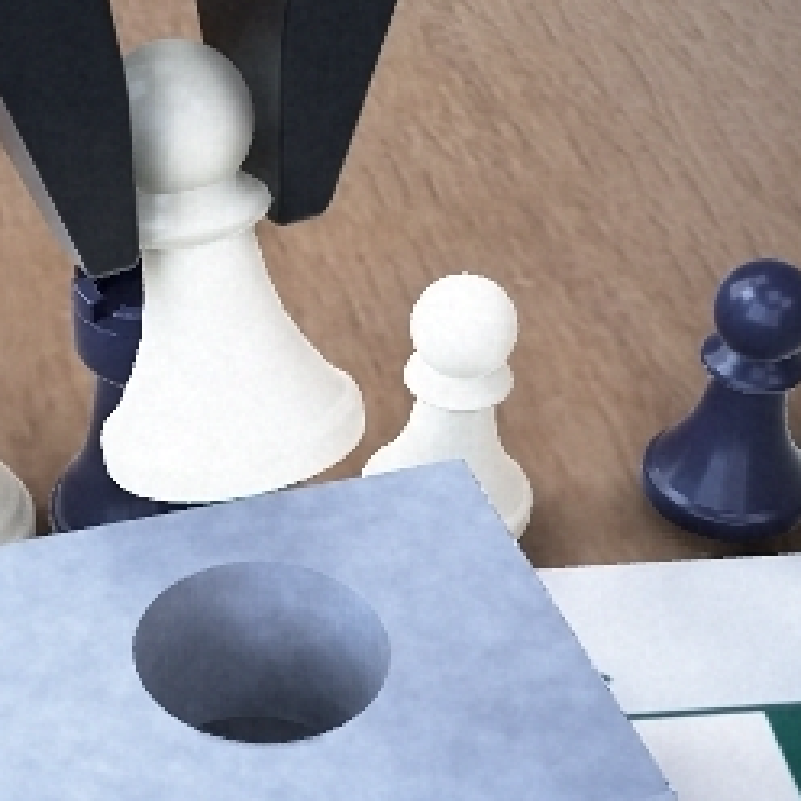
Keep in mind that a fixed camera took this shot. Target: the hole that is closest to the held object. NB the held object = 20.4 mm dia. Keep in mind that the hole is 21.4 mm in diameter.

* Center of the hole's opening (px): x=261, y=647
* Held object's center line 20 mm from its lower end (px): x=191, y=207
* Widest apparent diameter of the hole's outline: 257 px
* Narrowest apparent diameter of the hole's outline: 181 px
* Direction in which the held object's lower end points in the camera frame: [0.17, 0.90, 0.40]
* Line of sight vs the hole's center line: 45.4 deg
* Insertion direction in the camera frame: [-0.02, 0.77, 0.64]
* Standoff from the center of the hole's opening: 18.7 mm

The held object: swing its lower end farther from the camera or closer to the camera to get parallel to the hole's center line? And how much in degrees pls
15.6 deg farther

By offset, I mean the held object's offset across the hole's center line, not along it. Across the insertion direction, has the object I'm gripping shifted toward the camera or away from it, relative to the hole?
It has shifted away from the camera.

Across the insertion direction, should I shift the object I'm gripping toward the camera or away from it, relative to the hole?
I should shift it toward the camera.

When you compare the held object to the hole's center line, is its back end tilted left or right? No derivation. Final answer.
Left

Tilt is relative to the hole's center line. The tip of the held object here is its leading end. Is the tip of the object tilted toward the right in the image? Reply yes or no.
yes
